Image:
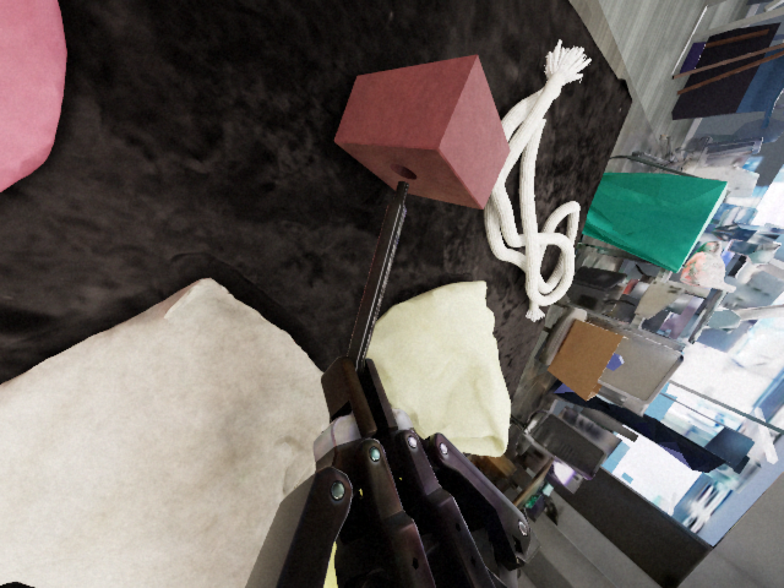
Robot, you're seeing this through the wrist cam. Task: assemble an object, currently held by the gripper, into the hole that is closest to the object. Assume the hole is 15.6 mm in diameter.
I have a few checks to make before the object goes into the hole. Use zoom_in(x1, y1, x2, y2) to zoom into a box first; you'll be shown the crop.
zoom_in(360, 120, 490, 250)
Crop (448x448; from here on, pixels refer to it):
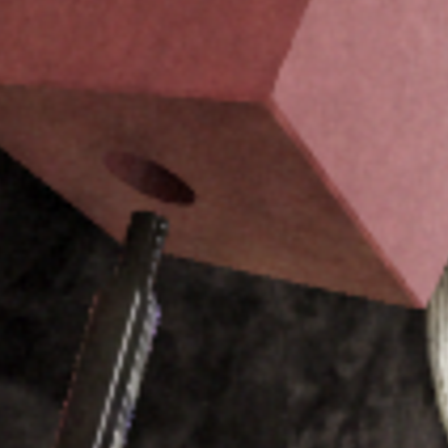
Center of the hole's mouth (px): (148, 178)
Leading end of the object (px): (150, 220)
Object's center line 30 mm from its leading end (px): (97, 414)
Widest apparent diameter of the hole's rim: 106 px
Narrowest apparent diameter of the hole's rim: 33 px
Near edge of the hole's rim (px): (154, 162)
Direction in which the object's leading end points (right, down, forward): [0.26, -0.96, 0.01]
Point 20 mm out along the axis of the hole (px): (96, 306)

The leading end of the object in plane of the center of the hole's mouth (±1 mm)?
No
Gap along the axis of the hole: 6.0 mm
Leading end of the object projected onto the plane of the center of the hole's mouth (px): (166, 180)

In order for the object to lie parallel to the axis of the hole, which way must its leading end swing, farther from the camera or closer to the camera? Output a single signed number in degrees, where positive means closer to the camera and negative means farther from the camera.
+10

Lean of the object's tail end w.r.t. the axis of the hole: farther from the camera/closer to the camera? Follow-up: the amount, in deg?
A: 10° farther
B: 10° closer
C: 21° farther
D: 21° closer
B

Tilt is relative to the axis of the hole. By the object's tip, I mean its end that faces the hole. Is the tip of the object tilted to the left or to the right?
The tip is tilted to the left.
